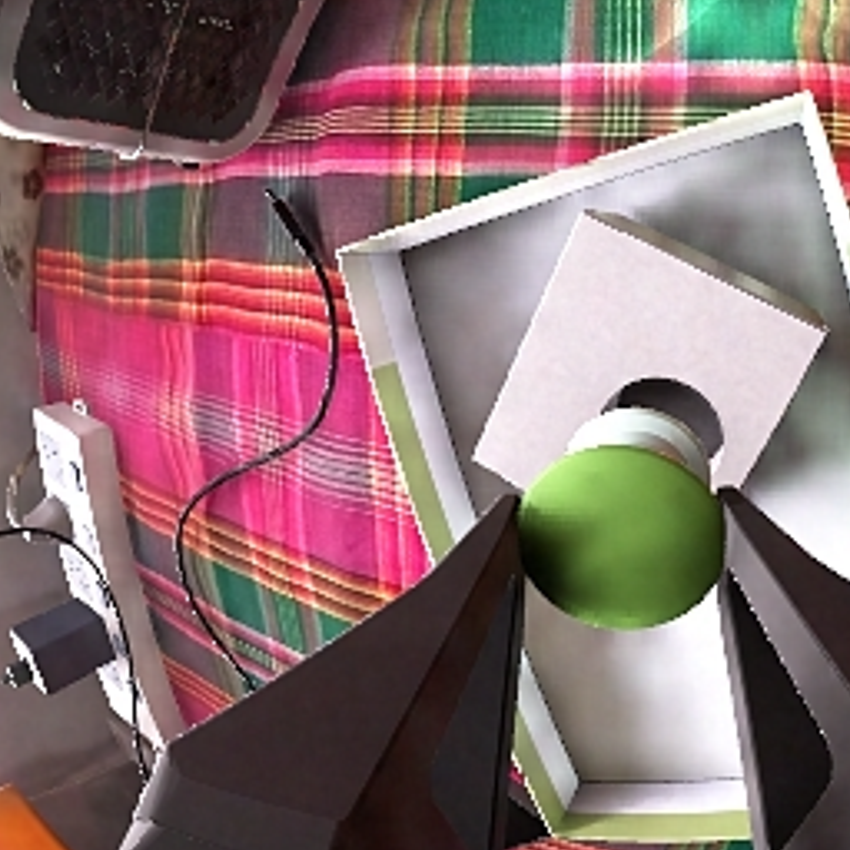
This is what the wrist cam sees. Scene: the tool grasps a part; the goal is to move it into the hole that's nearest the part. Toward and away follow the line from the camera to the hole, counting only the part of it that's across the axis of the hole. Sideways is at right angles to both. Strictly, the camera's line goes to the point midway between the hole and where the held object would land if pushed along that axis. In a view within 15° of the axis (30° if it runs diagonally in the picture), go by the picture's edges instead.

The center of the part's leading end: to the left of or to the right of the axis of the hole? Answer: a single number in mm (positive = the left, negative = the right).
0
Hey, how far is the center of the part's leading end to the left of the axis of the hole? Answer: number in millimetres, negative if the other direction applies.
0
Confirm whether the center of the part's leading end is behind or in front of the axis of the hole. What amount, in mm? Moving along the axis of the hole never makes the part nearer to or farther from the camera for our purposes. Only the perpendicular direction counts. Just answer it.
in front, 2 mm
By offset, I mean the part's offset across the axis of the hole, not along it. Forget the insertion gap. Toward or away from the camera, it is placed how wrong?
Too much toward the camera
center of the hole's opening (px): (658, 439)
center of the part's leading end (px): (636, 476)
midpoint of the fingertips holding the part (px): (618, 517)
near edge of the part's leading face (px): (673, 415)
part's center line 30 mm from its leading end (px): (619, 545)
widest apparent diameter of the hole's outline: 128 px
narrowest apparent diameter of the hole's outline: 119 px
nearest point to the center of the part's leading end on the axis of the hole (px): (630, 485)
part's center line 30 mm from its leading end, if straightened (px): (596, 540)
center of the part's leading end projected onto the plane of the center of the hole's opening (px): (663, 432)
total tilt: 8°
